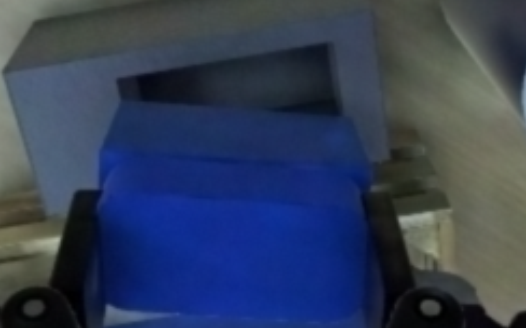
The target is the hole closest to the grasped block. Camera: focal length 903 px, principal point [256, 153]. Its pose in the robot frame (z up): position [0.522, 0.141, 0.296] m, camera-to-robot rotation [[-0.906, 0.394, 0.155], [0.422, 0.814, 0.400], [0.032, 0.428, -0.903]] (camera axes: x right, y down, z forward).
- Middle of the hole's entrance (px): [233, 110]
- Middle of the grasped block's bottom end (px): [233, 162]
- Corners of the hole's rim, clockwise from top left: [115, 78], [333, 41], [347, 141], [139, 175]
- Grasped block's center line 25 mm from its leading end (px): [232, 198]
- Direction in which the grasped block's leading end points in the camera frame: [-0.02, -0.35, 0.94]
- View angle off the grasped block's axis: 20.8 deg
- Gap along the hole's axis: 24.3 mm
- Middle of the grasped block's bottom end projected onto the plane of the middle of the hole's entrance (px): [232, 126]
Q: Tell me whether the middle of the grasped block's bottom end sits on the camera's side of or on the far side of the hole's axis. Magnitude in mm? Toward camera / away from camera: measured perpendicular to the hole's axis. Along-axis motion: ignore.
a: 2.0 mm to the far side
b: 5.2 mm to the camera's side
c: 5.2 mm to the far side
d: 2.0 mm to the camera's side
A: c
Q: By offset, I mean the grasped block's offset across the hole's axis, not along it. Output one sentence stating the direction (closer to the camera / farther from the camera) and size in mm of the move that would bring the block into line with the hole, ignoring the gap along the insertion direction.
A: Move it 5.2 mm closer to the camera.
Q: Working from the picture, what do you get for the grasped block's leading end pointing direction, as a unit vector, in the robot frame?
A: [0.03, 0.09, -1.00]
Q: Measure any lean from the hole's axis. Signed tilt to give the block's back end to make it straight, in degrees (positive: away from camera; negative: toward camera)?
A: +5.1°
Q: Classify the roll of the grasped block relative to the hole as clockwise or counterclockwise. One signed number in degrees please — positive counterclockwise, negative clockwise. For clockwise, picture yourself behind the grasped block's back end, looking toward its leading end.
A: -14.6
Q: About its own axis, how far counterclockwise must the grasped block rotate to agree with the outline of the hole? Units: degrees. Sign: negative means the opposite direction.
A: 14.6
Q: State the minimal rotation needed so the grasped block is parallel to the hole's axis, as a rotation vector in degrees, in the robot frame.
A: [-5, 2, 0]
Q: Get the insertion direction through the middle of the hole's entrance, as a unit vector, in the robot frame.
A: [0.00, 0.00, -1.00]
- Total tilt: 5.1 deg
